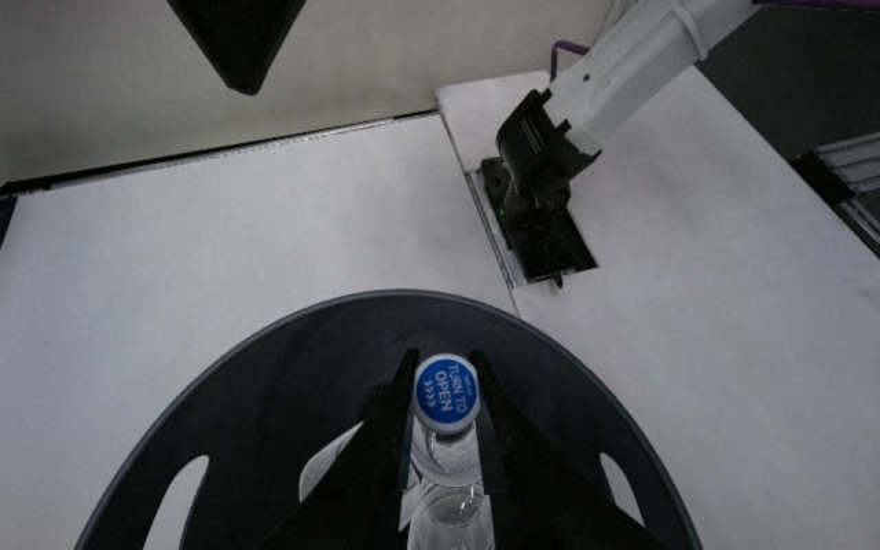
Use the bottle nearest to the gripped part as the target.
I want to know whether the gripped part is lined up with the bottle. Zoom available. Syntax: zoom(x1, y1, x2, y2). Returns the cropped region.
zoom(300, 270, 550, 520)
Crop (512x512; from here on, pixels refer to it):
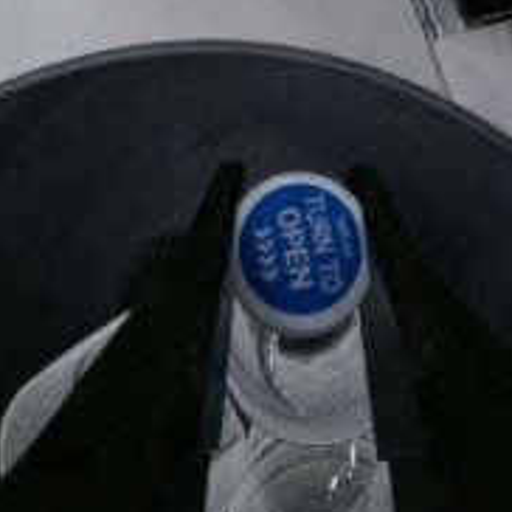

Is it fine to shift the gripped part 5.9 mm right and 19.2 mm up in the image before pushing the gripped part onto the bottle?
No. That move goes the wrong way. Swing the gripped part's back end 9° down in the image, pivoting on its leading end. Shift the gripped part 5.9 mm right and 19.2 mm down in the image. Then push it straight on.

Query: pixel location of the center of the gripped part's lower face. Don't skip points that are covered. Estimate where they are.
(298, 258)

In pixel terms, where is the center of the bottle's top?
(324, 352)

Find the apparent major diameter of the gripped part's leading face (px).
151 px

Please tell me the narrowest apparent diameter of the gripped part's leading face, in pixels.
140 px

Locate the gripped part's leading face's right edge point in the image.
(368, 258)

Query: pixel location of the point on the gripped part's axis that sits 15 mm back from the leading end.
(300, 246)

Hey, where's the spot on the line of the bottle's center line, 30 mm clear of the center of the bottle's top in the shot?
(336, 382)

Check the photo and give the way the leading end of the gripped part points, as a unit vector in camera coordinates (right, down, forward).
[-0.02, 0.52, 0.85]

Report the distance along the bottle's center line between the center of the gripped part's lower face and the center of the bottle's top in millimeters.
Unclear from nearly end-on: about 0 to 15 mm. A side view would help.

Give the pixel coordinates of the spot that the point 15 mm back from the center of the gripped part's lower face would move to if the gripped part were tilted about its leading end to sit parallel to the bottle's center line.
(299, 259)

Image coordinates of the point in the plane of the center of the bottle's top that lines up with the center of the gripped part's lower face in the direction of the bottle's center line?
(297, 257)
